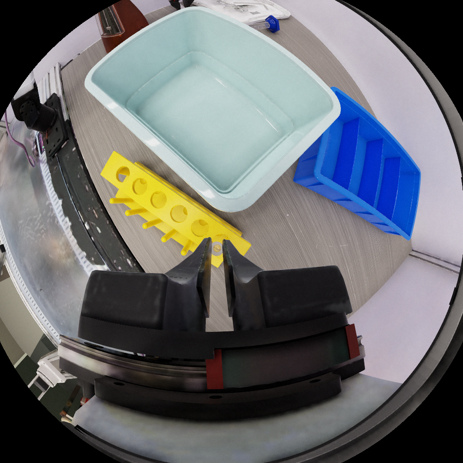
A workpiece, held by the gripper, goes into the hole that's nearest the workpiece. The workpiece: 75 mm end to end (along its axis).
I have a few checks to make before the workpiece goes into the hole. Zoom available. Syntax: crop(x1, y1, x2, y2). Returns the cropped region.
crop(160, 190, 260, 290)
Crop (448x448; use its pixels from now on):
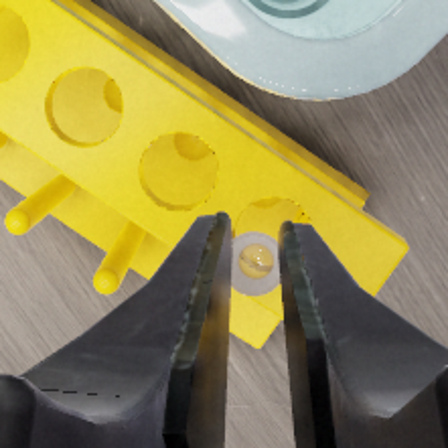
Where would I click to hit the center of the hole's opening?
[273, 235]
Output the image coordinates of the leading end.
[256, 261]
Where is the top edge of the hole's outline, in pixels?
[273, 197]
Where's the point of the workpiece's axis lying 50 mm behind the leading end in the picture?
[254, 262]
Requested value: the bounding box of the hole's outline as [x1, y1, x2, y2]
[234, 197, 312, 272]
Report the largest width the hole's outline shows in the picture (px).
78 px
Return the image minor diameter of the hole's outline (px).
75 px
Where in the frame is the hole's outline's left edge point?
[234, 236]
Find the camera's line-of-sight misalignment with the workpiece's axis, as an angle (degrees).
1°
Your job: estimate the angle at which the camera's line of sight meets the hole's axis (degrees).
14°
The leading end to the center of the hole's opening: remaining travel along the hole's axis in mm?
Can't tell exactly from nearly end-on: about 0 to 9 mm. A look from the side would settle it.
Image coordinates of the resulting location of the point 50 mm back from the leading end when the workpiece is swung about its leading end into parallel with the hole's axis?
[261, 320]
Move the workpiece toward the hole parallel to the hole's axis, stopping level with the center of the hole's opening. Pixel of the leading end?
[256, 259]
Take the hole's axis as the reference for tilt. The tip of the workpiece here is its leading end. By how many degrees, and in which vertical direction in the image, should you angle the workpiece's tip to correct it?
15° up
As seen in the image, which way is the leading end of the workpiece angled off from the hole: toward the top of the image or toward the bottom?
bottom
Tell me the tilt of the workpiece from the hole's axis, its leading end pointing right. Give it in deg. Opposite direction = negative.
1
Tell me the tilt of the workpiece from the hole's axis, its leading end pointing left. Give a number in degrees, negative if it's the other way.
-1
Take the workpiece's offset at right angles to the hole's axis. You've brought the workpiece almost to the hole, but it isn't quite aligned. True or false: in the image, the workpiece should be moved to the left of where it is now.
False
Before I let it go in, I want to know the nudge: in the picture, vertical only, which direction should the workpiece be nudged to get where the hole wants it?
Up
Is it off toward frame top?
No
